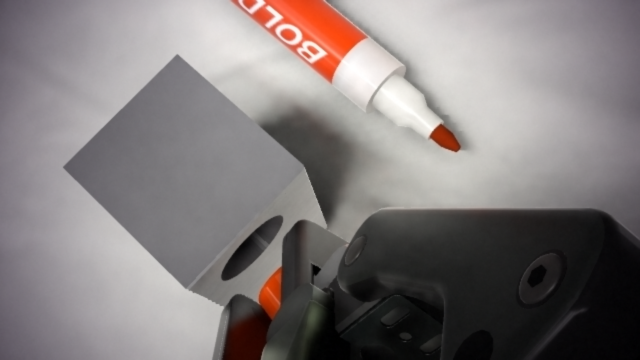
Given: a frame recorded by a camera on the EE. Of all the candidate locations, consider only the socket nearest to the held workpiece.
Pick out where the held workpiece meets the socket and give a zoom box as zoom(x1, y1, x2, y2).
zoom(170, 160, 330, 320)
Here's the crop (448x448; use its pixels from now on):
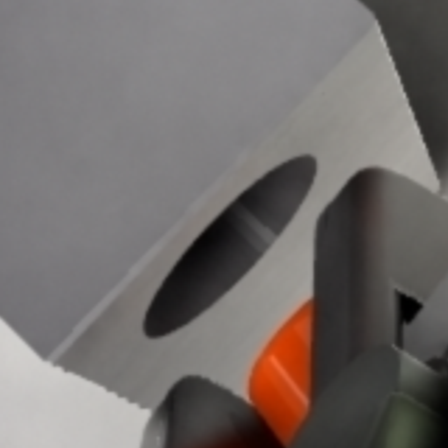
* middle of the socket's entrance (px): (231, 247)
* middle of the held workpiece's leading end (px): (325, 330)
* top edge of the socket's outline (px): (315, 158)
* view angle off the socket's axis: 76°
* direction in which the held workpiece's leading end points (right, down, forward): [-0.65, -0.65, 0.39]
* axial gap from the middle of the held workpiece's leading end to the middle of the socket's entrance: 11.3 mm
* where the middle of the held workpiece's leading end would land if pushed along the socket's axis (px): (227, 238)
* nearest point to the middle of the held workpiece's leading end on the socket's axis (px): (328, 337)
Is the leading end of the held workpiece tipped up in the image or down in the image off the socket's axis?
up
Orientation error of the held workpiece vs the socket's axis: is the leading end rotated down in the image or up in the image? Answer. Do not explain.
up
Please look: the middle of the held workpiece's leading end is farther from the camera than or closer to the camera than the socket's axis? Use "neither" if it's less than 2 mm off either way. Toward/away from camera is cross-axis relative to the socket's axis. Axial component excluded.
closer
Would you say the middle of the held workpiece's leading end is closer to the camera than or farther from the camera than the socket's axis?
closer
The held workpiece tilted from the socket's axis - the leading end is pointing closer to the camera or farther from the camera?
farther
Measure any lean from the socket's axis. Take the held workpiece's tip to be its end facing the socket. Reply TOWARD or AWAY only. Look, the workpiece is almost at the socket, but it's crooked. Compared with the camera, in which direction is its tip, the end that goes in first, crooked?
AWAY
